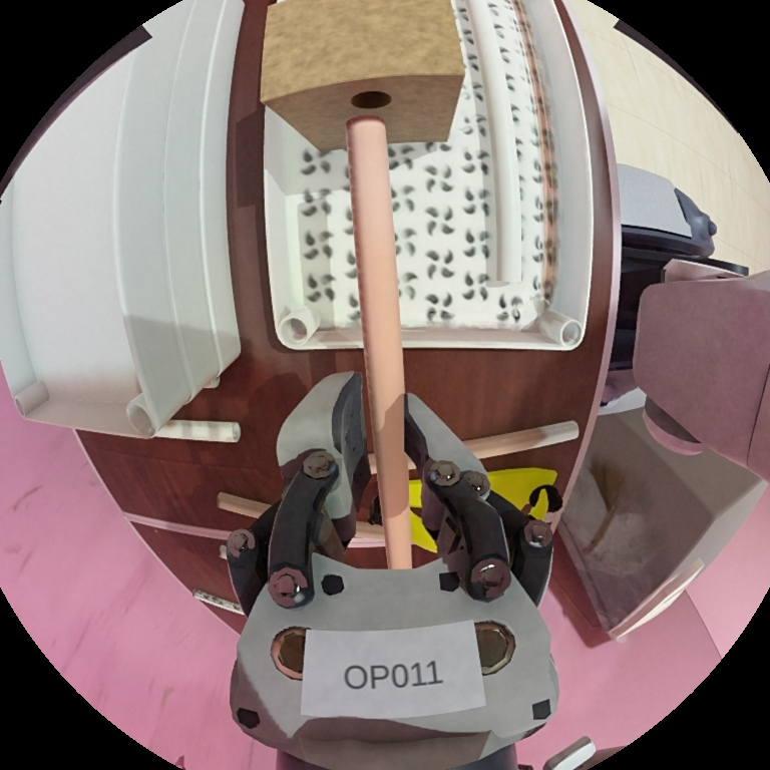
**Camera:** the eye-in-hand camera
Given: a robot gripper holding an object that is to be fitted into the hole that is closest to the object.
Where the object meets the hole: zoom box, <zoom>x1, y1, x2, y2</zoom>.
<zoom>270, 60, 480, 270</zoom>
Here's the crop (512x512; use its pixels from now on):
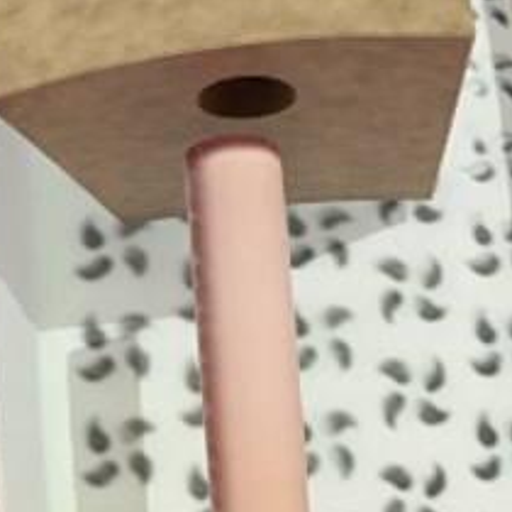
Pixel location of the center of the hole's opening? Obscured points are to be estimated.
x=246, y=98
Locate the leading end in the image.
x=231, y=155
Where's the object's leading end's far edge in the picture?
x=233, y=175
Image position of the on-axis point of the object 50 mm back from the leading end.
x=253, y=434
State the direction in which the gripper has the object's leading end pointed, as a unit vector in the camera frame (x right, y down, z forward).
[-0.07, -0.93, -0.36]
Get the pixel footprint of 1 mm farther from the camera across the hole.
2.6
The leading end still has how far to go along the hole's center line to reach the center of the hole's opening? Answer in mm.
11.6 mm
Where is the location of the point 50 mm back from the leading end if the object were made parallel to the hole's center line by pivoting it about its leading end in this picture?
x=248, y=436
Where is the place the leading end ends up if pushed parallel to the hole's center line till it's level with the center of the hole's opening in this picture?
x=228, y=100
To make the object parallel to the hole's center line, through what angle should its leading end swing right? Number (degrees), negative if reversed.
1
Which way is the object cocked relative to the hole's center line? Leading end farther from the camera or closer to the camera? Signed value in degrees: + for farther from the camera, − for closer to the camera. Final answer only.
4
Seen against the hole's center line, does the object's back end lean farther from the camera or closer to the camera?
closer
